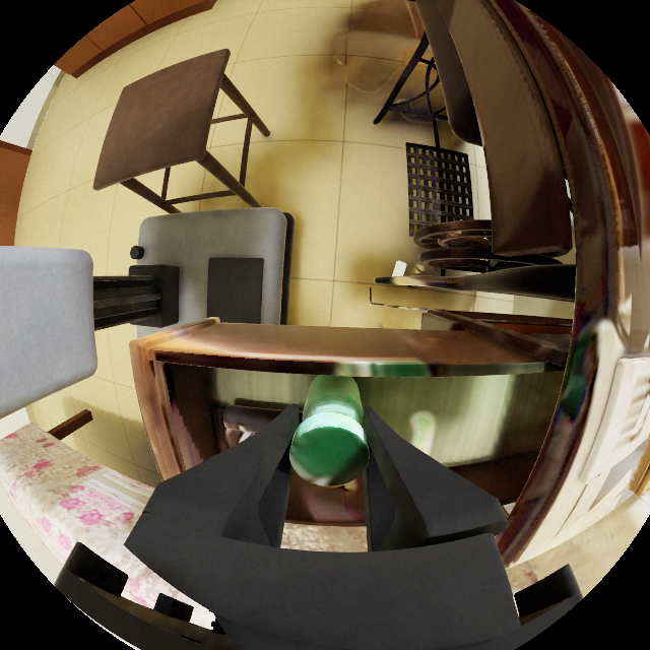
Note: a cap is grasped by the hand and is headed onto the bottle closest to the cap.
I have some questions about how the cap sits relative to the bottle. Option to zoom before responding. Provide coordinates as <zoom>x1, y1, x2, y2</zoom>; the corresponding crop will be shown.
<zoom>270, 360, 400, 490</zoom>
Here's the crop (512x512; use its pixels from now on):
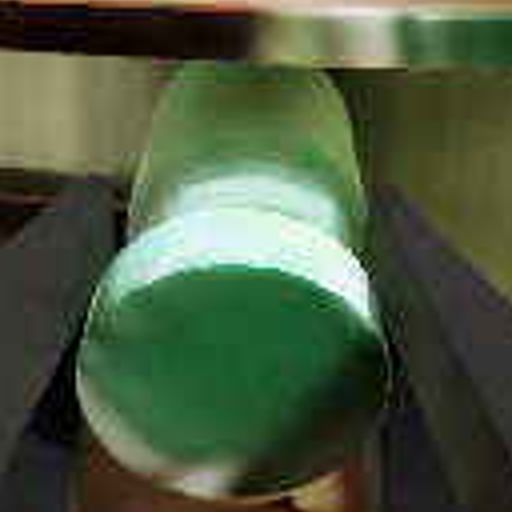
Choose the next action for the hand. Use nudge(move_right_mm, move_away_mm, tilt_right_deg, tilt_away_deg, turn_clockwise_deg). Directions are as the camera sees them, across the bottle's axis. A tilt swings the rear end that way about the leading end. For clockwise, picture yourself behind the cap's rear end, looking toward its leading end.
nudge(1.0, 2.1, -1, 0, 0)
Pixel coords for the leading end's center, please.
[234, 329]
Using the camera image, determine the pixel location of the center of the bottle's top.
[245, 297]
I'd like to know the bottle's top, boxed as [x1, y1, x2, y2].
[134, 201, 357, 382]
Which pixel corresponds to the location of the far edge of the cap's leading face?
[230, 435]
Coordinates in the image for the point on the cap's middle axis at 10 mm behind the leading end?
[233, 388]
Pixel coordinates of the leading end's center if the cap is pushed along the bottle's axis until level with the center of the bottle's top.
[237, 281]
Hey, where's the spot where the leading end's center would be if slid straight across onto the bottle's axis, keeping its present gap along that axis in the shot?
[243, 345]
